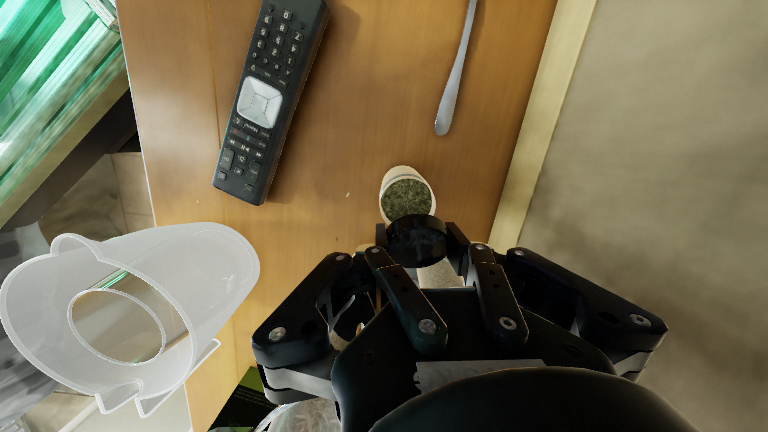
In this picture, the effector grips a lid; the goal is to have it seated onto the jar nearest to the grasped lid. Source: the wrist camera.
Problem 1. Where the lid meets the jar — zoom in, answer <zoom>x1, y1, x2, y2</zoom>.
<zoom>330, 150, 480, 300</zoom>
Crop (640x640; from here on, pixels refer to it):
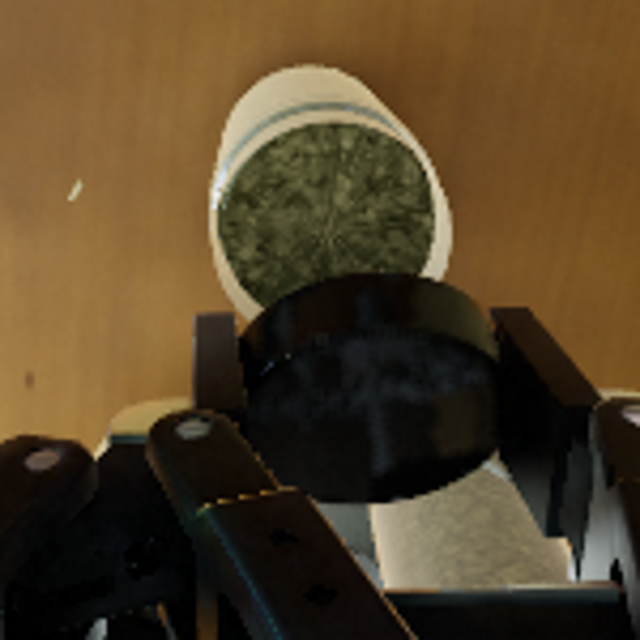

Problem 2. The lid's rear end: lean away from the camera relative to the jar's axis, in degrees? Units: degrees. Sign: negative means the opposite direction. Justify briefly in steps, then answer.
If it were straight, the lid would be seen about 23° from end-on
It's seen about 50° from end-on
Its rear end leans 50 - 23 = 27° away from the camera, so its leading end points towards the camera
So: 27

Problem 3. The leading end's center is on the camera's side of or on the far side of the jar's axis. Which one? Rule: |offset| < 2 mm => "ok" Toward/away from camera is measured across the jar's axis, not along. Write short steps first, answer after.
Leading end at (363,367), jar at (328,229)
Gap along the axis ≈ 12.0 mm
Pushed straight on, it lands at (357,342)
Its miss has a component of 116.9 px away from the camera
Scale that way ≈ 5.41 px/mm
Offset = 116.9 / 5.41 = 21.6 mm
So: Far side

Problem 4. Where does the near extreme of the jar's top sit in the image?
(300,125)

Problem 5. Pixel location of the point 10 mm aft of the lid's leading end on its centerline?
(371,415)

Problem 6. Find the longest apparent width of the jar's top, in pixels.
215

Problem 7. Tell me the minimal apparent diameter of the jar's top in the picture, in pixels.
204

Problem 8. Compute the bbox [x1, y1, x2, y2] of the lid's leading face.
[228, 269, 500, 448]

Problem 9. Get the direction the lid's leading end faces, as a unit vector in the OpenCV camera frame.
[-0.02, -0.70, 0.72]
